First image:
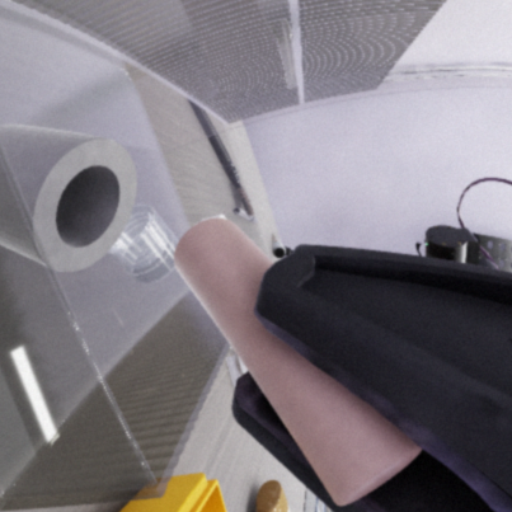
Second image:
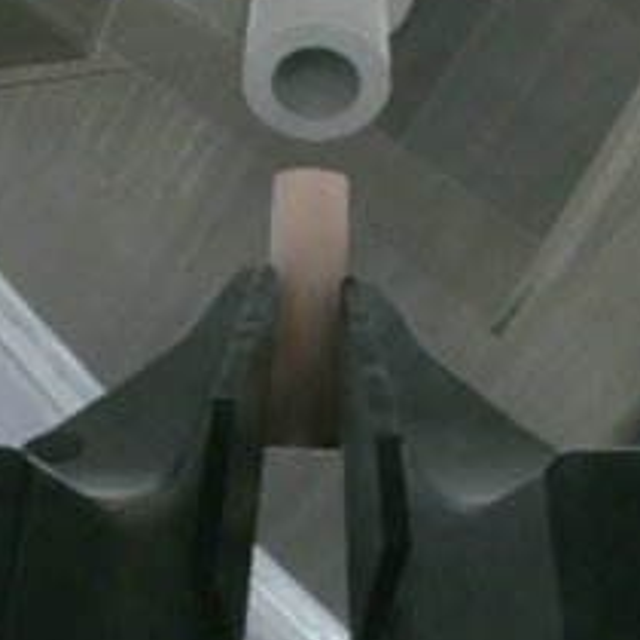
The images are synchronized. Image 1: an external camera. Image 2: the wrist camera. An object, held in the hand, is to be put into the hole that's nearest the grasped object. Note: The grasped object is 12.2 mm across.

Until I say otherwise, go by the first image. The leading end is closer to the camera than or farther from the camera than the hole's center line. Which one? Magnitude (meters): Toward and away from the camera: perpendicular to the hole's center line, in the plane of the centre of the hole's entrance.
0.0000 m
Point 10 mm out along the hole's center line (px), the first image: (128, 220)
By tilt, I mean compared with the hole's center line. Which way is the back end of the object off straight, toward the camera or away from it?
Toward the camera, by 25°.
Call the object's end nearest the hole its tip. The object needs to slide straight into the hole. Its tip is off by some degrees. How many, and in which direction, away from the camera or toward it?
25 degrees, away from the camera.
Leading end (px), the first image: (208, 250)
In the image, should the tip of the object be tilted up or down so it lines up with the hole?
down
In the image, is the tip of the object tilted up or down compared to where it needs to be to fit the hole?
up
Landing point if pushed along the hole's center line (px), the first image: (90, 204)
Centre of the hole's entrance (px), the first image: (89, 207)
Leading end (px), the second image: (311, 180)
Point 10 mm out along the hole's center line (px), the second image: (315, 117)
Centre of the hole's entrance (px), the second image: (316, 83)
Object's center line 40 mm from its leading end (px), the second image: (302, 425)
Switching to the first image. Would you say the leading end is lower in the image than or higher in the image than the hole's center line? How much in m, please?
Higher, 0.0005 m
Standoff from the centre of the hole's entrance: 0.0270 m
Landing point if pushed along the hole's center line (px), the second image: (313, 82)
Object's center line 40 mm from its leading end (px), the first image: (363, 449)
